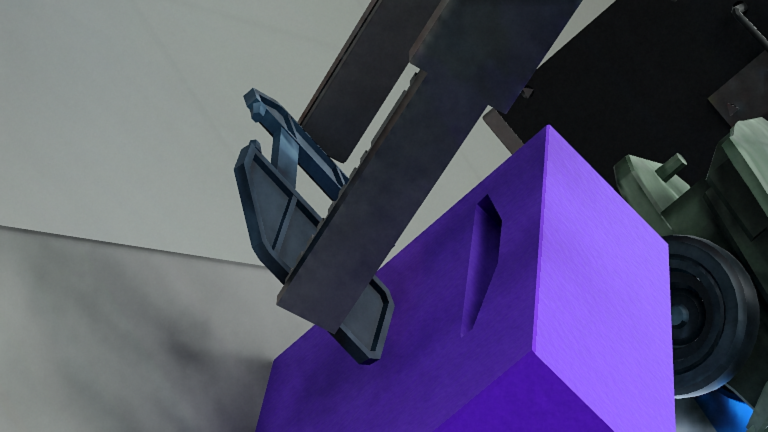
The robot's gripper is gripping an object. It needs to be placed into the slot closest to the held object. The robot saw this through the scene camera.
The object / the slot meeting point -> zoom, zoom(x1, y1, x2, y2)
zoom(120, 12, 540, 432)
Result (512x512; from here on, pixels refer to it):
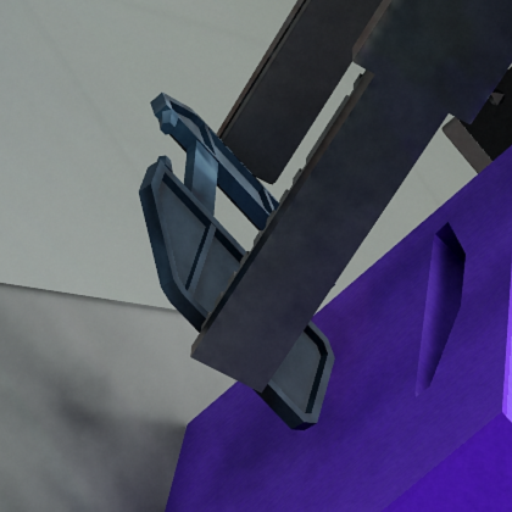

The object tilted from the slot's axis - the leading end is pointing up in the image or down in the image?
down

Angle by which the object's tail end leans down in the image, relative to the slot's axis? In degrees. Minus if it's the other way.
-3

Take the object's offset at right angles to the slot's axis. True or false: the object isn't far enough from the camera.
False

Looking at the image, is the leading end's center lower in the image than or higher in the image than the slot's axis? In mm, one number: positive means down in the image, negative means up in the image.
18.0

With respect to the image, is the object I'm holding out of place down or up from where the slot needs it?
down

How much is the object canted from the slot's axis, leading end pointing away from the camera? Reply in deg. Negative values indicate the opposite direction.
7

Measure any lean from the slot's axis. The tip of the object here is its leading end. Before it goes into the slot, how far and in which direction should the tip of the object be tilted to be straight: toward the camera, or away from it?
7° toward the camera

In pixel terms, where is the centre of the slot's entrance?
[443, 295]

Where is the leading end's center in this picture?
[321, 330]

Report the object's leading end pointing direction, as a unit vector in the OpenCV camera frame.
[0.64, 0.69, 0.34]

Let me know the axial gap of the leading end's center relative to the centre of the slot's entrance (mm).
7.5

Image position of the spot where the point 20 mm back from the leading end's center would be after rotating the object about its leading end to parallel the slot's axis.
[235, 247]

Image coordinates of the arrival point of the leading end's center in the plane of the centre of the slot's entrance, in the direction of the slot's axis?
[353, 361]
